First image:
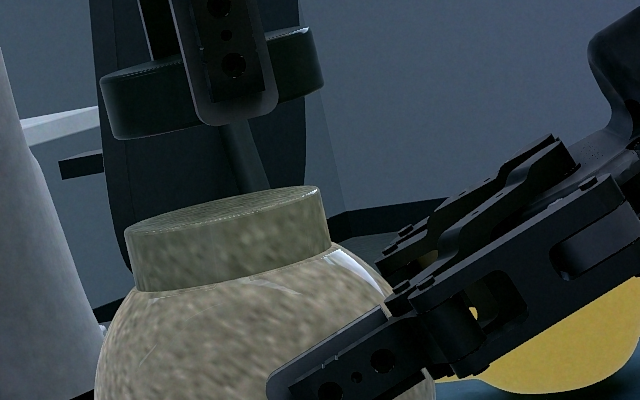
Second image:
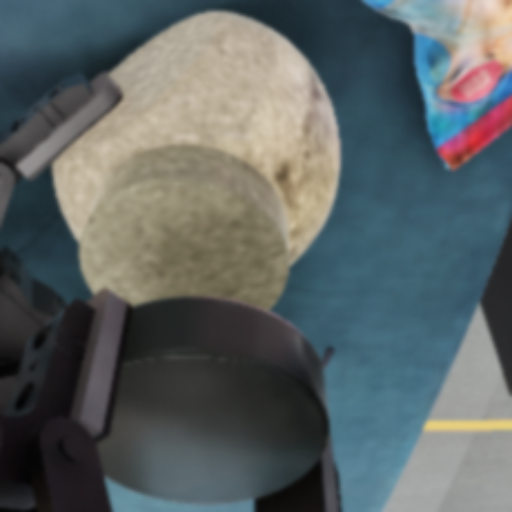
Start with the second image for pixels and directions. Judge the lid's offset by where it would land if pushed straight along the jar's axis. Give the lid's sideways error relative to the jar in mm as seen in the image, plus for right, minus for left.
+7.7 mm
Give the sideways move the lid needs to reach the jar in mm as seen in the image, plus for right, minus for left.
-7.7 mm
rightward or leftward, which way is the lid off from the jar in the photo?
rightward
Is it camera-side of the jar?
No.
